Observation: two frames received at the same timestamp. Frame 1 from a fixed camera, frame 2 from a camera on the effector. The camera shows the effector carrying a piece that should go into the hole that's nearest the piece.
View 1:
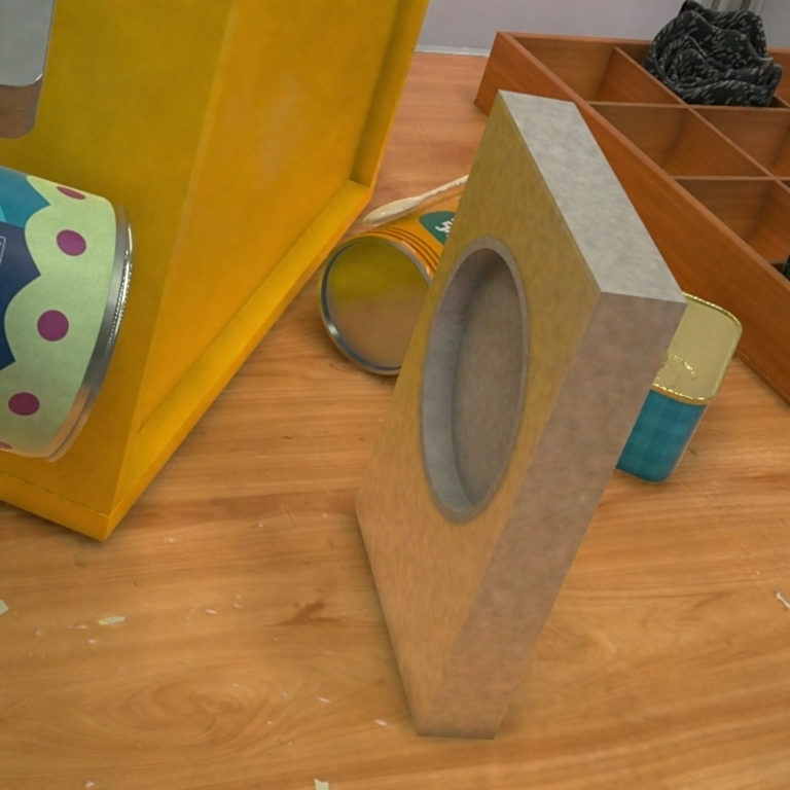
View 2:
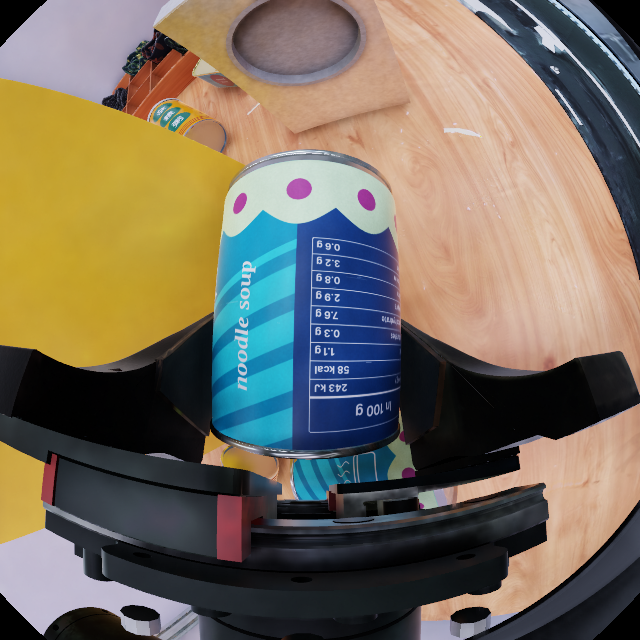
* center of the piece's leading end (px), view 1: (86,333)
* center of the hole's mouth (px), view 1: (469,379)
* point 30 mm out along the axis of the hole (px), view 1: (386,369)
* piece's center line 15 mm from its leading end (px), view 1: (40,320)
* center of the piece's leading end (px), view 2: (310,199)
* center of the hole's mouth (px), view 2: (296,43)
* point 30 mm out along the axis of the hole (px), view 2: (298,68)
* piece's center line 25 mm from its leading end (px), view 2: (308,244)
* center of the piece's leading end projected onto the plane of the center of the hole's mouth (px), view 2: (296,43)
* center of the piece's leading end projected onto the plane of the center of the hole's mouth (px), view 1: (470,378)

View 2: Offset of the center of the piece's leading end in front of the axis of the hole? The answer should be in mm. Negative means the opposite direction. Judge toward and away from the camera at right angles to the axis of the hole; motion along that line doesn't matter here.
0.7

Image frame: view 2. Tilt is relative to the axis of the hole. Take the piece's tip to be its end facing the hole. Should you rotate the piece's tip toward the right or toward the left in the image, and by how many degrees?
Toward the left, 6°

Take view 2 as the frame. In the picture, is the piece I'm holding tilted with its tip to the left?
No

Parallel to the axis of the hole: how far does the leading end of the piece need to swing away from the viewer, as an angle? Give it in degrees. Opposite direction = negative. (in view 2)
-8

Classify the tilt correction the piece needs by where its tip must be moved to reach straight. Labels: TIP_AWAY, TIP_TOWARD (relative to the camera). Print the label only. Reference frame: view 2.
TIP_TOWARD

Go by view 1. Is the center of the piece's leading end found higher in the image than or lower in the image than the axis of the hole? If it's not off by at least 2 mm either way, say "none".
none

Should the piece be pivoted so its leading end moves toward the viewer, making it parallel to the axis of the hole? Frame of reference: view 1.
yes

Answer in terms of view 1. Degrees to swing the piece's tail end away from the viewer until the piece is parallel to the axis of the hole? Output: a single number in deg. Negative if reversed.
4
